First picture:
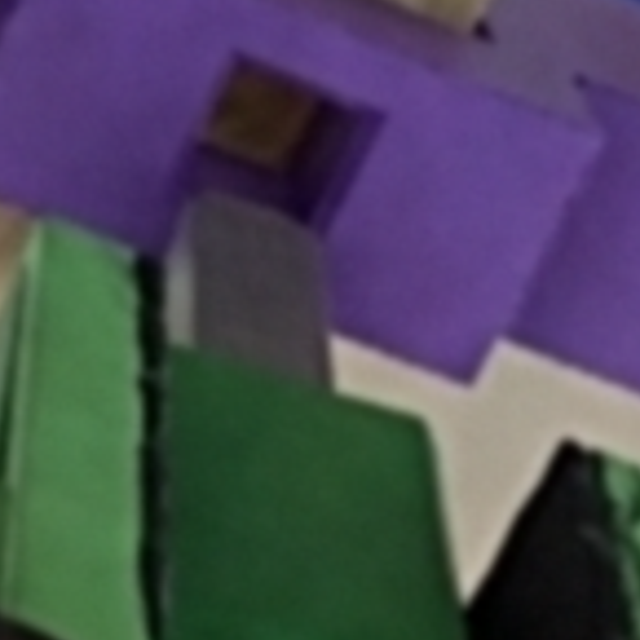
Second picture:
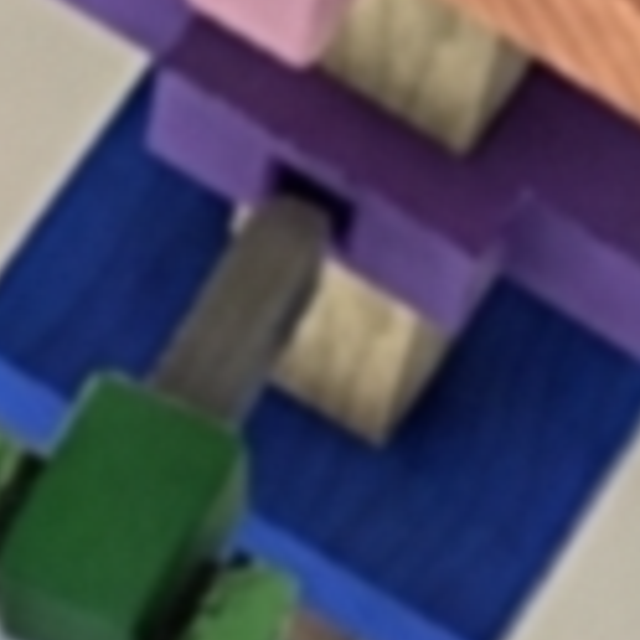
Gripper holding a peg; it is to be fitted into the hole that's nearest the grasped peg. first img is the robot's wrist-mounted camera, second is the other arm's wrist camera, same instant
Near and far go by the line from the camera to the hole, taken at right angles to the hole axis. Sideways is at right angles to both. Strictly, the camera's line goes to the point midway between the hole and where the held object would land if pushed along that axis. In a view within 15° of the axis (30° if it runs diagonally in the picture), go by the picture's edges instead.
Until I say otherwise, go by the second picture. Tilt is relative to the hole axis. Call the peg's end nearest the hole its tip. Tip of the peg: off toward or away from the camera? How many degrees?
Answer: Away, 4°

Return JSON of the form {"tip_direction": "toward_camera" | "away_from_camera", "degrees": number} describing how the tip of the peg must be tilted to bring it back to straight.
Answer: {"tip_direction": "toward_camera", "degrees": 4}

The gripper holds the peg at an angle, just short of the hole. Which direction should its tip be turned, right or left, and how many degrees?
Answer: Right, 4 degrees

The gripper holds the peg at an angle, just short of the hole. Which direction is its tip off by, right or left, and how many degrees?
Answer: Left, 4 degrees

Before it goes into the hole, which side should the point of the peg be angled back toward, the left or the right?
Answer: It should be angled back toward the right.

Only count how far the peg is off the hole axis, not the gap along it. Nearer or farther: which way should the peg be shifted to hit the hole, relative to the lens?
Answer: Farther

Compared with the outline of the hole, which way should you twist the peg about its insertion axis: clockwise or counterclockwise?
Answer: Twist it clockwise.

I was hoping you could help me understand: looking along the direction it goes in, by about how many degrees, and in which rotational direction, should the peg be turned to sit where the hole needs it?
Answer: 7° clockwise

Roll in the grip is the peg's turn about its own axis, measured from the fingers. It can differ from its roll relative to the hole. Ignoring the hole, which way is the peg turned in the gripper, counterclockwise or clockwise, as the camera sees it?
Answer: It's turned counterclockwise in the gripper.
